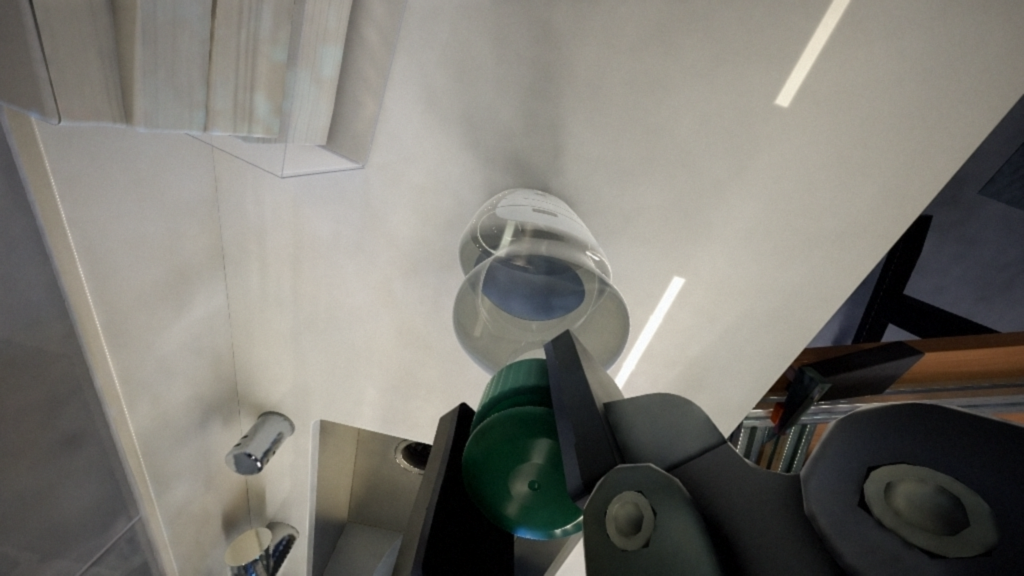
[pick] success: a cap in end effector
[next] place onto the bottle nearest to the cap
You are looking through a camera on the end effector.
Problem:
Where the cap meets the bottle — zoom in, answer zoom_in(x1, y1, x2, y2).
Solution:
zoom_in(280, 236, 620, 576)
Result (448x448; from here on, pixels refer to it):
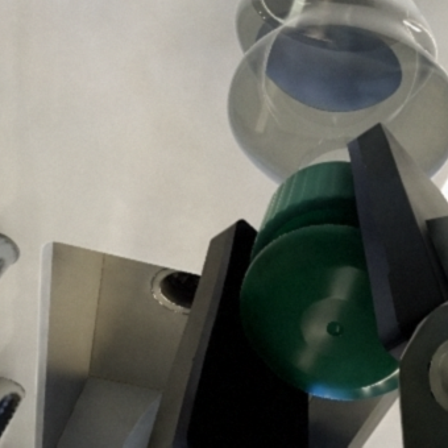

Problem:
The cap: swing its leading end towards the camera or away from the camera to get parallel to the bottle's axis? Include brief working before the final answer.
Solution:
Leading end at (341, 232)
20 mm back along its center line: (335, 317)
If it were straight, that would be at (347, 340)
The difference has a component of 19.6 px towards the camera
At about 4.45 px/mm, that's 19.6 / 4.45 = 4.4 mm
Its rear end leans asin(4.4 / 20) = 13° that way, so its leading end points away from the camera
Answer: Towards

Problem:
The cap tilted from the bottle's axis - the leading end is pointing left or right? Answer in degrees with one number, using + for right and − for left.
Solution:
4

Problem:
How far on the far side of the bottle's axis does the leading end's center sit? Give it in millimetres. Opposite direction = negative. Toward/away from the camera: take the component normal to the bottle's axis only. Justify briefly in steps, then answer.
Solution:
Leading end at (341, 232), bottle at (349, 178)
Gap along the axis ≈ 17.4 mm
Pushed straight on, it lands at (337, 173)
Its miss has a component of 6.1 px towards the camera
Scale that way ≈ 3.48 px/mm
Offset = 6.1 / 3.48 = 1.8 mm
Answer: -1.8
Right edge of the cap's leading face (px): (421, 232)
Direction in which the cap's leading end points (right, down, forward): [0.12, -0.22, 0.97]
